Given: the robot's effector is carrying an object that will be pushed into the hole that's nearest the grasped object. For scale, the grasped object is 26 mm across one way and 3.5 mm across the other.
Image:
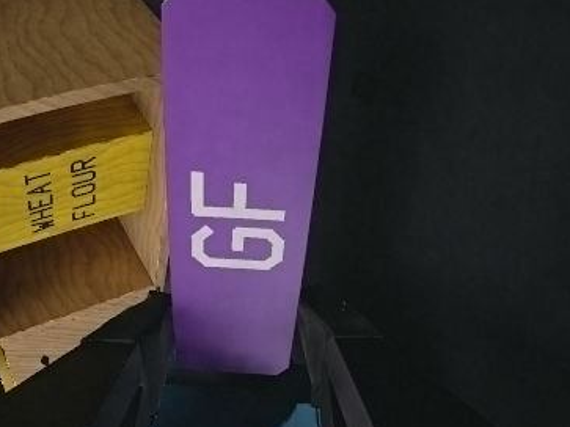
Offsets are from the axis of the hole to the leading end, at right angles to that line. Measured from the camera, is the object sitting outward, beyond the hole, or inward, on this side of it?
Inward
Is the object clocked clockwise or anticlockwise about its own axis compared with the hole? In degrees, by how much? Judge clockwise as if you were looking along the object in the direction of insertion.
0.0°
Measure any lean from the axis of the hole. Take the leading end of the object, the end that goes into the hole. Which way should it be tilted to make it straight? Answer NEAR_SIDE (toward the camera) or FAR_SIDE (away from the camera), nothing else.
NEAR_SIDE
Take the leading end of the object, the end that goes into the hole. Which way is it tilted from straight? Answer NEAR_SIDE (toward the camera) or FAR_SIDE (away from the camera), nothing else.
FAR_SIDE
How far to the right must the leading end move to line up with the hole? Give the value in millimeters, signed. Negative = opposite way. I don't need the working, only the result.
-5
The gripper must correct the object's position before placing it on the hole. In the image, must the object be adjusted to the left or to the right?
To the left
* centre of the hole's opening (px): [212, 378]
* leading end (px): [232, 367]
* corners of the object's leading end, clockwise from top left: [182, 358], [282, 364], [282, 376], [181, 370]
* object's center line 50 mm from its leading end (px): [240, 179]
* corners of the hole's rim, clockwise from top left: [158, 368], [267, 374], [267, 388], [156, 382]
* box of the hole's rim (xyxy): [156, 368, 267, 388]
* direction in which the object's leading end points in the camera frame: [-0.04, 0.74, 0.67]
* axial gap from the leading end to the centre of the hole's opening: 7 mm
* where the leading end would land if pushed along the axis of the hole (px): [231, 387]
